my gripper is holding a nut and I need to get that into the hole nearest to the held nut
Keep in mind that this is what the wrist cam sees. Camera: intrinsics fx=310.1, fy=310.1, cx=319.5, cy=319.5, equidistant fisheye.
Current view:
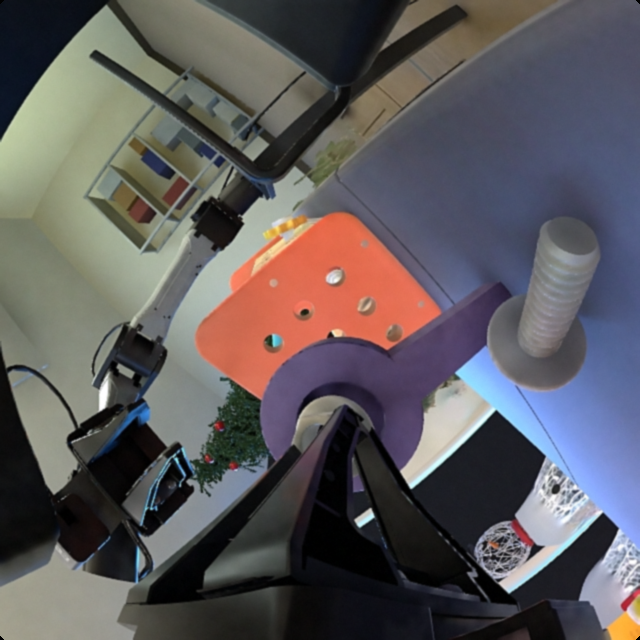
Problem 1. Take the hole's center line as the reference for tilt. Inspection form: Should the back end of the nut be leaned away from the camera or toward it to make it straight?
The back end should be leaned 6° away from the camera.

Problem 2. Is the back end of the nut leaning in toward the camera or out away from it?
toward

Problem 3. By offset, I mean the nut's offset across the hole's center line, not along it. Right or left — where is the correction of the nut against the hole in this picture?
Right

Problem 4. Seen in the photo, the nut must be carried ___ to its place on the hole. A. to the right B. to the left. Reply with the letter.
A

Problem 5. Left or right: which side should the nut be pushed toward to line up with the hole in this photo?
right

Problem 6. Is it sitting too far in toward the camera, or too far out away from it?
Too far out away from it

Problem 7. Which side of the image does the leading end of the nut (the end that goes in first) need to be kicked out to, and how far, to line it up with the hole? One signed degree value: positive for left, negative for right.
24°

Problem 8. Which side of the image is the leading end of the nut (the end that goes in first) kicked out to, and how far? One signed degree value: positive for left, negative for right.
-24°

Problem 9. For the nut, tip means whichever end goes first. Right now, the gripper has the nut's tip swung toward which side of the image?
Right
